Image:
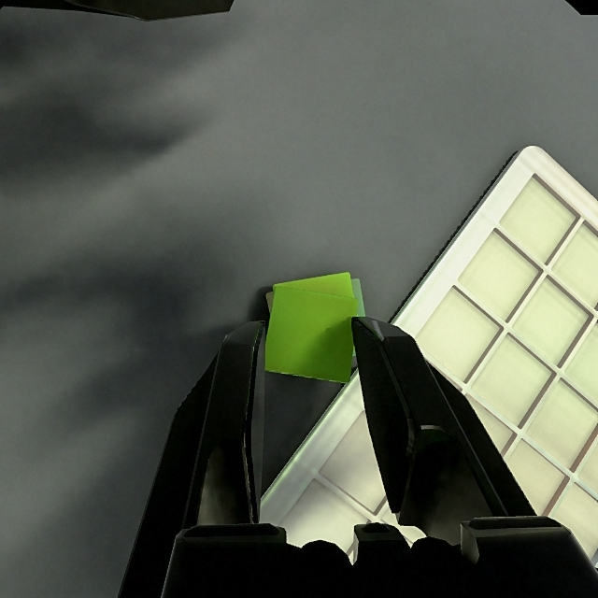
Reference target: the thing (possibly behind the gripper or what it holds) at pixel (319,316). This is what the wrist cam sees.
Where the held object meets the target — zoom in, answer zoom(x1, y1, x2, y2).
zoom(190, 230, 390, 430)
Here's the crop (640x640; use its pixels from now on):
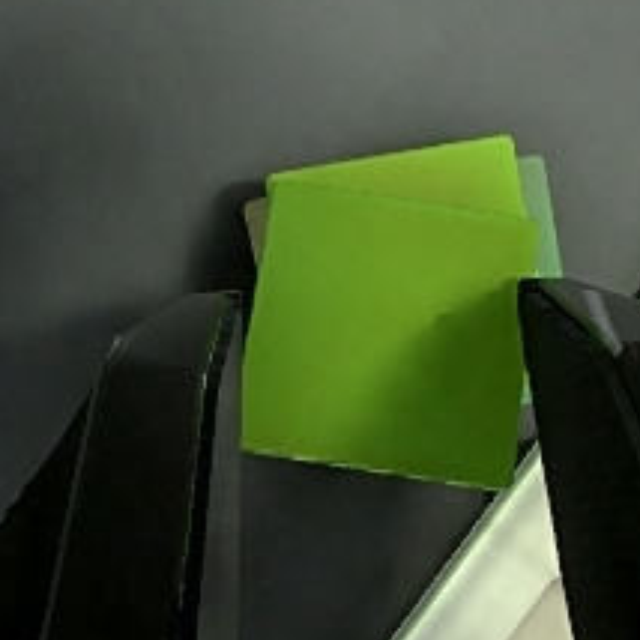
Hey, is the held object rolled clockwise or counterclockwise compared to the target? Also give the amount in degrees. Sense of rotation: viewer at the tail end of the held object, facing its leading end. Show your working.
Across its leading end, its midline runs from (253, 314) to (521, 356)
Matched to the target, that would run from (253, 362) to (517, 309)
So it's rolled about 21° clockwise
Final answer: 21 degrees clockwise
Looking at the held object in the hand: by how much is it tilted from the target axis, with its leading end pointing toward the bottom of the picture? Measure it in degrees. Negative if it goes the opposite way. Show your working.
Leading end at (387, 335)
10 mm back along its center line: (395, 310)
If it were straight, that would be at (408, 341)
The difference has a component of 30.7 px toward the top of the picture
At about 11.16 px/mm, that's 30.7 / 11.16 = 2.8 mm
Its tail end leans asin(2.8 / 10) = 16° that way, so its leading end points toward the bottom of the picture
Final answer: 16
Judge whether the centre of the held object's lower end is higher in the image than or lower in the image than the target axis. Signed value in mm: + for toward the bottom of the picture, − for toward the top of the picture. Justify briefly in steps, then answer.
Leading end at (387, 335), target at (413, 278)
Gap along the axis ≈ 6.6 mm
Pushed straight on, it lands at (375, 331)
Its miss has a component of 52.8 px toward the bottom of the picture
Scale that way ≈ 9.61 px/mm
Offset = 52.8 / 9.61 = 5.5 mm
Final answer: 5.5
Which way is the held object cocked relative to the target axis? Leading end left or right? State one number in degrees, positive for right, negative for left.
6
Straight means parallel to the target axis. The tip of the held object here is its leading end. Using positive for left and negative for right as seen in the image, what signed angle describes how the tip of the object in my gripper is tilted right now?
-6°
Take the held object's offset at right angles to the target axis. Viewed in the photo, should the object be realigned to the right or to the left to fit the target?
Right
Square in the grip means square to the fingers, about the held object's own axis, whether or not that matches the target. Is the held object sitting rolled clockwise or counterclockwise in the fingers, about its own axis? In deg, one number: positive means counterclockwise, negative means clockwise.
-9
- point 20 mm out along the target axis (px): (461, 280)
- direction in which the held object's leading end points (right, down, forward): [-0.04, 0.32, 0.95]
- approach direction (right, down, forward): [-0.15, 0.04, 0.99]
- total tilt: 17 degrees
